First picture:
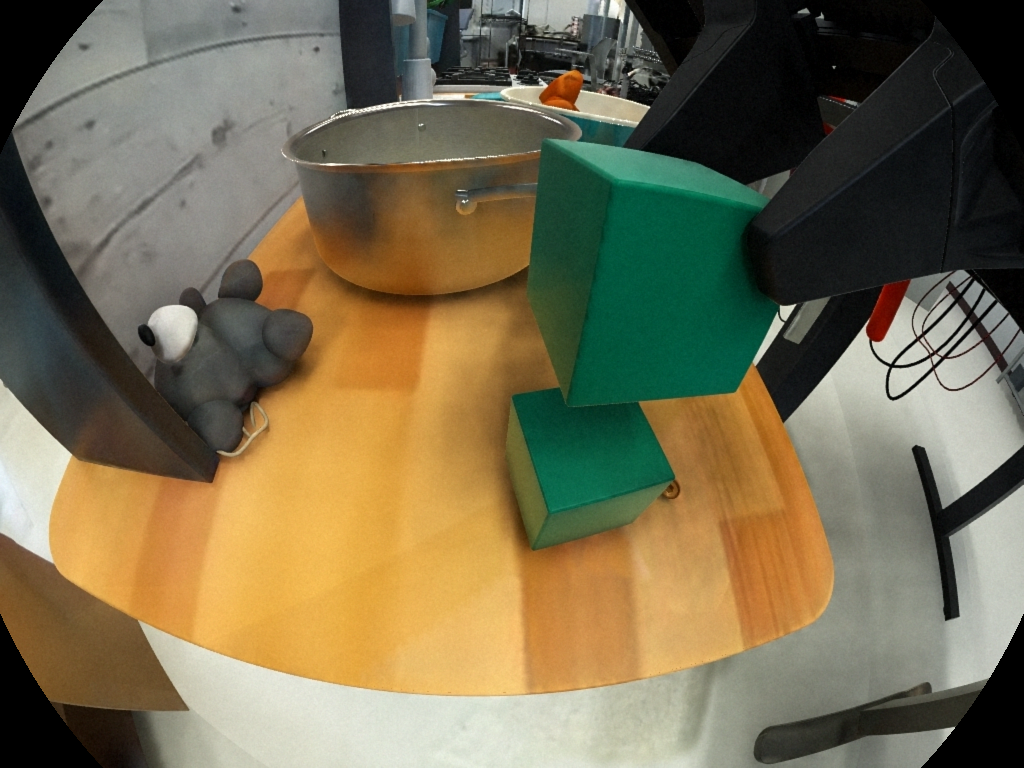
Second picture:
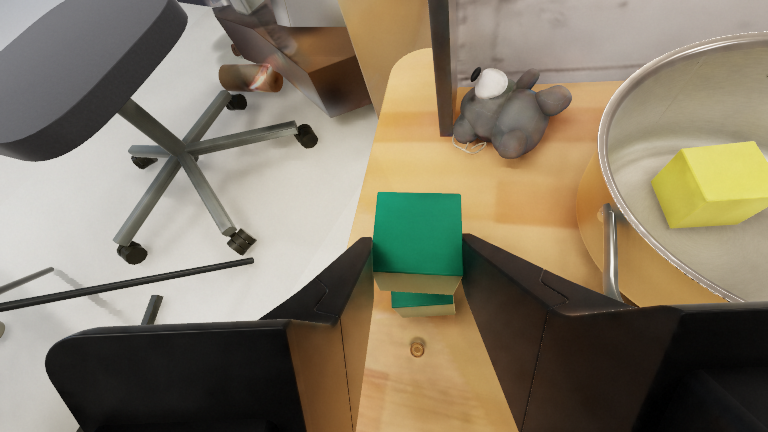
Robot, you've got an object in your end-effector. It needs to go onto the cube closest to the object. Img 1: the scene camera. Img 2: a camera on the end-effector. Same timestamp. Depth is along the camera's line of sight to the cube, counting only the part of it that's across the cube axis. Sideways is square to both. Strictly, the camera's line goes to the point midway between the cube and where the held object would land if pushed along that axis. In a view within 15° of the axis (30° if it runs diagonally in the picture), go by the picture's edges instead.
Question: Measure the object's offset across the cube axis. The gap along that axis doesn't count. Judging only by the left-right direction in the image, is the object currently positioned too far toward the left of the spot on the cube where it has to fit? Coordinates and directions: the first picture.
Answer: Yes
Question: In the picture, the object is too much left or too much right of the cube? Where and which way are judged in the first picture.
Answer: Too much left
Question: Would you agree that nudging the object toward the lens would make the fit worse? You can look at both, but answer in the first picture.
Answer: No
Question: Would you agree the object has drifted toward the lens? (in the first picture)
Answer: No
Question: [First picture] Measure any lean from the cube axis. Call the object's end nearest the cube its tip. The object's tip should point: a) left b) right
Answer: a
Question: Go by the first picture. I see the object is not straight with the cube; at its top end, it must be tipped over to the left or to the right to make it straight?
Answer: It must be tipped to the right.
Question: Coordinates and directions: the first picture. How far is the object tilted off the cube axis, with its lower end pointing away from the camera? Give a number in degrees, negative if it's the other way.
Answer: -7.0
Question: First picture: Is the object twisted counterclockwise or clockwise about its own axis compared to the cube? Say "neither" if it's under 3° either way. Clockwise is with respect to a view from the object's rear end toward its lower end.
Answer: Clockwise
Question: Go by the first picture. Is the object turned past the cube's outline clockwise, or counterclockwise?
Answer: clockwise
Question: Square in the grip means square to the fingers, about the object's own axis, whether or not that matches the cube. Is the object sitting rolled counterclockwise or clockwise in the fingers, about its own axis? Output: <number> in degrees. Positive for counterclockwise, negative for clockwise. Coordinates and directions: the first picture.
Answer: -6.6
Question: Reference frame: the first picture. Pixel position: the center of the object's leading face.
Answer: (625, 339)
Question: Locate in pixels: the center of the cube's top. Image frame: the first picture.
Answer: (593, 435)
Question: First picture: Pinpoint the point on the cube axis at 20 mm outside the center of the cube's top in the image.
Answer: (620, 374)
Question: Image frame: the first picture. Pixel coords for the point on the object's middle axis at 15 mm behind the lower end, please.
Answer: (648, 259)
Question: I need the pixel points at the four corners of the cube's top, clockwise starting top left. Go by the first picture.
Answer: (510, 392), (625, 374), (678, 478), (548, 514)
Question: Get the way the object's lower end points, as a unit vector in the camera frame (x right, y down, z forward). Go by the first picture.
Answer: [-0.07, 0.73, 0.68]
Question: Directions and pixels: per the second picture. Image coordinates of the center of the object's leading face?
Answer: (417, 257)
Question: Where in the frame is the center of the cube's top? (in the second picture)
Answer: (419, 275)
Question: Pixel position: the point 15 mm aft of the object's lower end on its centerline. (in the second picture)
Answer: (417, 245)
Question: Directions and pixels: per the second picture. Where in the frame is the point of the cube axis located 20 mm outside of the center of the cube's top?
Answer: (413, 262)
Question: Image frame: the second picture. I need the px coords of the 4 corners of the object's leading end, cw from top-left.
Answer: (384, 224), (452, 226), (453, 295), (379, 290)
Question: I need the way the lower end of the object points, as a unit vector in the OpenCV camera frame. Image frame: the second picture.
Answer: [0.09, 0.43, 0.90]
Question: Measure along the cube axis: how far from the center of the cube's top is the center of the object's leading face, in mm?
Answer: 26.3 mm
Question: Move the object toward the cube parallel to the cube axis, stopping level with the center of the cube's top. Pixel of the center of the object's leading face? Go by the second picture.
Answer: (424, 275)
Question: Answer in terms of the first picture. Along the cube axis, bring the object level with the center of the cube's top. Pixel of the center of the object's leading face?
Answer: (590, 426)
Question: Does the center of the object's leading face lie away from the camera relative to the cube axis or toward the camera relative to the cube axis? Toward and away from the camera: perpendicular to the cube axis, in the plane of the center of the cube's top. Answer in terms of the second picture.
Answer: Toward
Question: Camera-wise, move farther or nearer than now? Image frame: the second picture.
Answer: Farther
